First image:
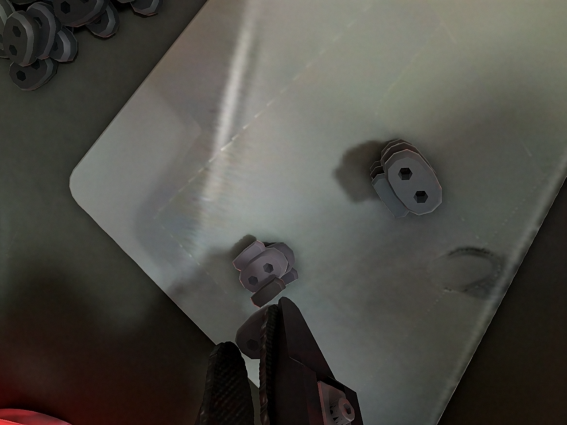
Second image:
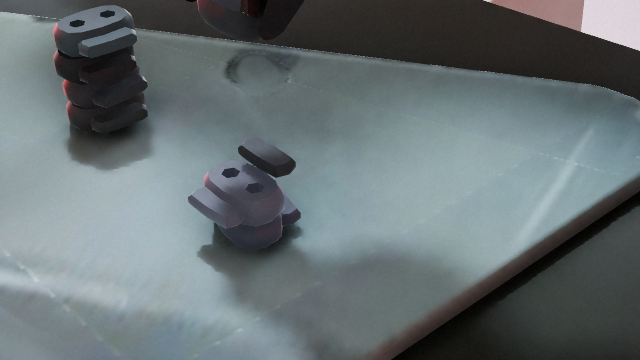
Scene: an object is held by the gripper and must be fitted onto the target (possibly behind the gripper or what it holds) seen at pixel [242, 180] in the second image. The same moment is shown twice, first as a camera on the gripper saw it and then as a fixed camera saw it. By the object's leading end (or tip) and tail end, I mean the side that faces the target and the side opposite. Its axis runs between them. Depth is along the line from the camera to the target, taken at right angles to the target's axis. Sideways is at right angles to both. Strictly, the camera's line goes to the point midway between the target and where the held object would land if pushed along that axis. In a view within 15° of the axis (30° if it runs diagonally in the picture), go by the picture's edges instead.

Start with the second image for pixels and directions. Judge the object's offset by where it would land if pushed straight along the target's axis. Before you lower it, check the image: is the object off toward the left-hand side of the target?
No

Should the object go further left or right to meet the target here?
left

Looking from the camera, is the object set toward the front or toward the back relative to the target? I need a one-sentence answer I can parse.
It is set toward the back.

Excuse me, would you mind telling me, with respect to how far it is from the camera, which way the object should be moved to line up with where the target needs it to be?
Nearer the camera

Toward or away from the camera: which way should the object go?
Toward the camera
